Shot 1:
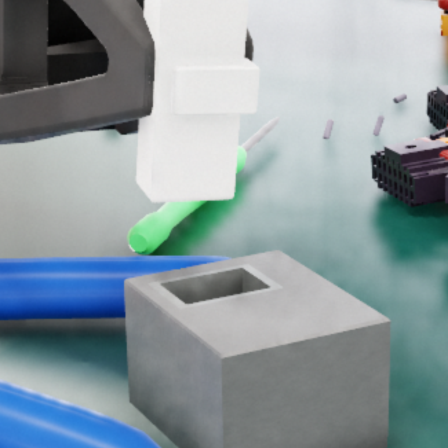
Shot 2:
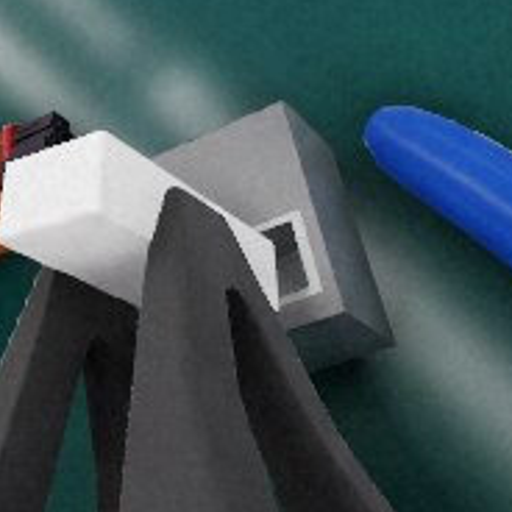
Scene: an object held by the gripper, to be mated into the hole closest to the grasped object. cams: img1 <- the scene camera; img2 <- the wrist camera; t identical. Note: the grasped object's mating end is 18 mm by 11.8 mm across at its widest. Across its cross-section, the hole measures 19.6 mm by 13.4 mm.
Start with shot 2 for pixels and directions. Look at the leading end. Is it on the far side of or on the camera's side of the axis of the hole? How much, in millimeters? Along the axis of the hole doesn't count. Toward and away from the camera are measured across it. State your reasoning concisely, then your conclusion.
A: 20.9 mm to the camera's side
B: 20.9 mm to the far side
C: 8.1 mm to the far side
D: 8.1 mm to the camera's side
Shot 2: leading end at (232, 288), hole at (254, 269)
Shot 1: leading end at (184, 192), hole at (215, 285)
Let g be the gap along the axis, d the offset away from shot 2's camera, and s the offset downward in shot 2
s ≈ 4.9 mm
In shot 2 it looks 1.7 mm out along the axis: 0.49 g + 0.87 d - 0.03 s = 1.7
In shot 1 it looks 19.5 mm out along the axis: 0.93 g - 0.12 d + 0.34 s = 19.5
Solving: g = 18.1 mm, d = -8.1 mm
Answer: D
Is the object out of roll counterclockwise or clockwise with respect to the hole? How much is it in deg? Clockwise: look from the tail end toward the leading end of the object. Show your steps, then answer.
Across its leading end, its midline runs from (230, 254) to (233, 323)
Matched to the hole, that would run from (226, 255) to (238, 322)
So it's rolled about 9° clockwise
Answer: clockwise, 9°
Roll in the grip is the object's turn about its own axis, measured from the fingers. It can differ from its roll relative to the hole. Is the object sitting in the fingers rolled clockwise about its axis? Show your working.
Across its leading end, its midline runs from (230, 254) to (233, 323)
Square in the fingers, that would run from (226, 255) to (238, 322)
So it's rolled about 8° clockwise
Answer: yes
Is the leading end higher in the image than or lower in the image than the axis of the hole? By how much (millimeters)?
lower, 4.9 mm
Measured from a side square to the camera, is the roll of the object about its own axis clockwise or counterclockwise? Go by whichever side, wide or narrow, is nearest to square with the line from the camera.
counterclockwise
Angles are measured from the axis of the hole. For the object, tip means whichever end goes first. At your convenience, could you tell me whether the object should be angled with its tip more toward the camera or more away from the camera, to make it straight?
Away
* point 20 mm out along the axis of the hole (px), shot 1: (213, 194)
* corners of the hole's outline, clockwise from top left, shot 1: (159, 283), (242, 267), (271, 287), (186, 304)
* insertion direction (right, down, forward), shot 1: [0.01, 0.93, 0.38]
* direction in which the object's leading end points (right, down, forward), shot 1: [-0.08, 0.92, 0.40]
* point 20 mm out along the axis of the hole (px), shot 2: (205, 238)
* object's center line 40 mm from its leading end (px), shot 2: (83, 205)
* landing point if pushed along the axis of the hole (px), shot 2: (276, 312)
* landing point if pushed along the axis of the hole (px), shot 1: (186, 273)
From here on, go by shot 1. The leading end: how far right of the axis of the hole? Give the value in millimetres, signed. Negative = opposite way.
-5.9
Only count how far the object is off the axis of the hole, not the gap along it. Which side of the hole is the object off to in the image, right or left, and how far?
Left, 5.9 mm
